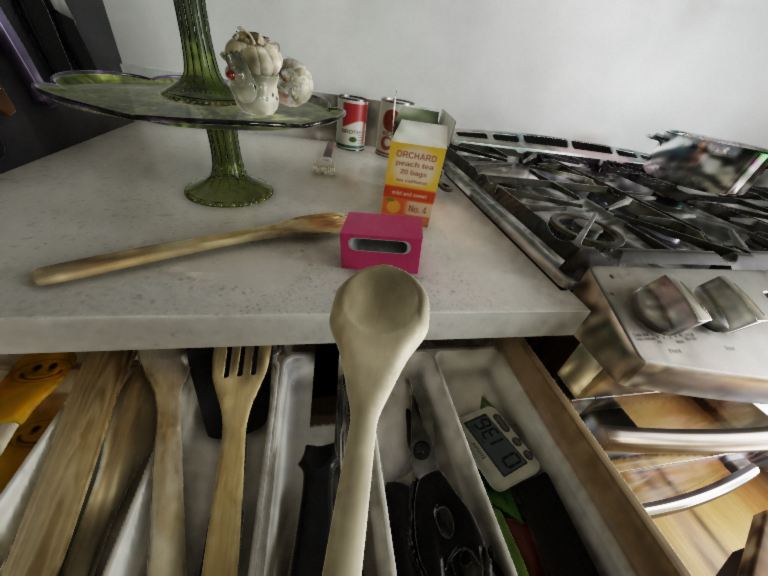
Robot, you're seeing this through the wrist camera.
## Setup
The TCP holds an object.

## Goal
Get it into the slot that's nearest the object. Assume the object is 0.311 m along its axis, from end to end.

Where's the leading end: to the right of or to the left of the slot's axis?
right

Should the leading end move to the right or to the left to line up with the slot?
left

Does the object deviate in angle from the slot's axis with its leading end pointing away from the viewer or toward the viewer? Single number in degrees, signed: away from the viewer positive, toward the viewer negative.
-1.0

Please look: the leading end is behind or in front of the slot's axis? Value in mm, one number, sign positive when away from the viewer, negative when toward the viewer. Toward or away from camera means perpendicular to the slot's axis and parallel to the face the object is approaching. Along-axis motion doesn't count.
-35.1

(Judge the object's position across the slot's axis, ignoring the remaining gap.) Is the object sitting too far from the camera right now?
No

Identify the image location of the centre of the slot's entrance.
[379, 246]

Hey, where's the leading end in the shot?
[386, 267]

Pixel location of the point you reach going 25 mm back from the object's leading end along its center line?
[383, 290]

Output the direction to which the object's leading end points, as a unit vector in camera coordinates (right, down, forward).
[0.08, -0.61, 0.79]

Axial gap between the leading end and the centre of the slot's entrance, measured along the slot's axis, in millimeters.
90.8 mm

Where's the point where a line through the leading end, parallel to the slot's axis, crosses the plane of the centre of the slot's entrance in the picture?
[393, 213]
